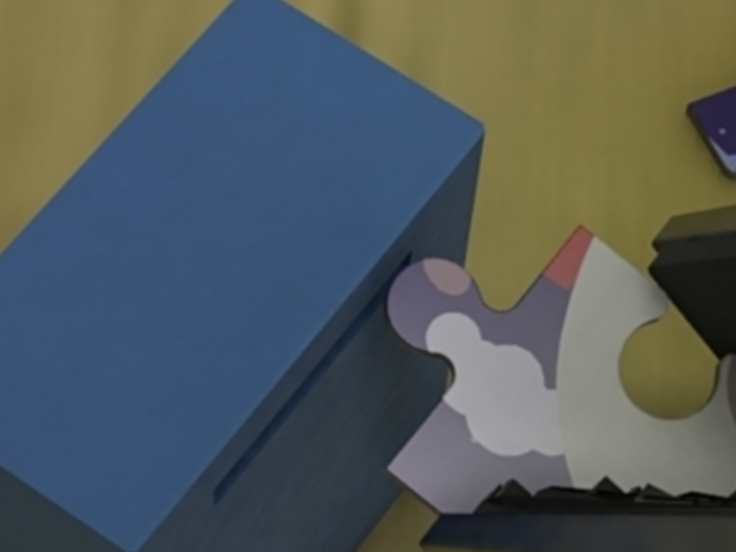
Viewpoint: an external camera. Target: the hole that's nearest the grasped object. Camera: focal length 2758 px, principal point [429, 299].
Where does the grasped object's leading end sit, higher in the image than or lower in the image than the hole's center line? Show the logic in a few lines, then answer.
Leading end at [395, 277], hole at [314, 375]
Gap along the axis ≈ 1.3 mm
Pushed straight in, it lands at [383, 269]
Its miss has a component of 126.5 px toward the top of the picture
Scale that way ≈ 10.61 px/mm
Offset = 126.5 / 10.61 = 11.9 mm
Answer: higher
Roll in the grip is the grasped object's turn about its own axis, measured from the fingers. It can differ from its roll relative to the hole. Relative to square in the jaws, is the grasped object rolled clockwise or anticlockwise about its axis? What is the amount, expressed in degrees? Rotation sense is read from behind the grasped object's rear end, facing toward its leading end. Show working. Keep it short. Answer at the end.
Across its leading end, its midline runs from [373, 304] to [417, 250]
Square in the fingers, that would run from [374, 302] to [415, 252]
So it's rolled about 12° anticlockwise
Answer: anticlockwise, 12 deg
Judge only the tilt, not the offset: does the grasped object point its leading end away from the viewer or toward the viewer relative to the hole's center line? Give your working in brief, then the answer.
If it were straight, the grasped object would be seen about 76° from end-on
It's seen about 88° from end-on
Its rear end leans 88 - 76 = 12° away from the viewer, so its leading end points toward the viewer
Answer: toward
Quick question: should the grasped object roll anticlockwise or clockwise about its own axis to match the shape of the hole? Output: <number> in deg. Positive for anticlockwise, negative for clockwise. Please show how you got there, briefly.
Across its leading end, its midline runs from [373, 304] to [417, 250]
Matched to the hole, that would run from [374, 302] to [415, 252]
So it's rolled about 13° anticlockwise
Answer: -13
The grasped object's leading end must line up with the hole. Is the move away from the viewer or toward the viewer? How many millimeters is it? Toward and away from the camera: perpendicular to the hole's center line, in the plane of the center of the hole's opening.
toward, 0.2 mm
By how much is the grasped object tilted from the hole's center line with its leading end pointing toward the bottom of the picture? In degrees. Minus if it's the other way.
-6
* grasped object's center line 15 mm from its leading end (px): [519, 376]
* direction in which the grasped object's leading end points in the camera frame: [-0.78, -0.62, 0.02]
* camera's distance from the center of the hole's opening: 26.0 cm
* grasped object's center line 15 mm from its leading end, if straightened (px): [527, 361]
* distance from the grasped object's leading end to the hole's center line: 11.9 mm
